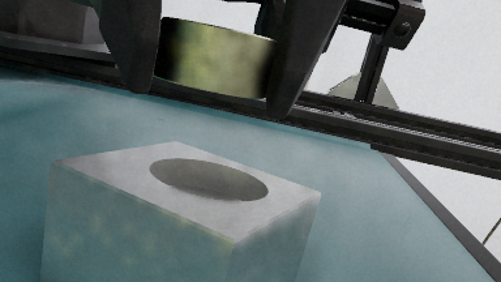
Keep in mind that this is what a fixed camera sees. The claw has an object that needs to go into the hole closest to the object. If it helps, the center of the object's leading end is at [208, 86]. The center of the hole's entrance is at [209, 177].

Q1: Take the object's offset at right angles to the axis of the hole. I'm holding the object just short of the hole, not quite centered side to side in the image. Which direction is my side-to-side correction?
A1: Rightward.
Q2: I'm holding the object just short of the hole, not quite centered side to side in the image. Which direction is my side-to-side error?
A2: Leftward.
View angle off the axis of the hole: 73.1°
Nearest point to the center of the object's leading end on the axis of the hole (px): [227, 92]
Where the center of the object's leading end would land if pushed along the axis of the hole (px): [192, 169]
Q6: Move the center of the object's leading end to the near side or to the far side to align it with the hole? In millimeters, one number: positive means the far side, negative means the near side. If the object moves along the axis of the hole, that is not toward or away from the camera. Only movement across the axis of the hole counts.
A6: -3.5
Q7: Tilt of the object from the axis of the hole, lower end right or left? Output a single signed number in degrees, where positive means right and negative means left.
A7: -0.2
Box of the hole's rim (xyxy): [149, 158, 268, 201]
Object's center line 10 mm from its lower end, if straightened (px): [217, 39]
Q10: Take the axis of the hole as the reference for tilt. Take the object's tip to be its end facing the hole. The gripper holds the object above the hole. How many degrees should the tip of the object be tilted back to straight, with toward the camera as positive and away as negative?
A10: -2.4°
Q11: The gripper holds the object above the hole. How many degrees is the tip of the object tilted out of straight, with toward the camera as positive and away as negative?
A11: +2.4°
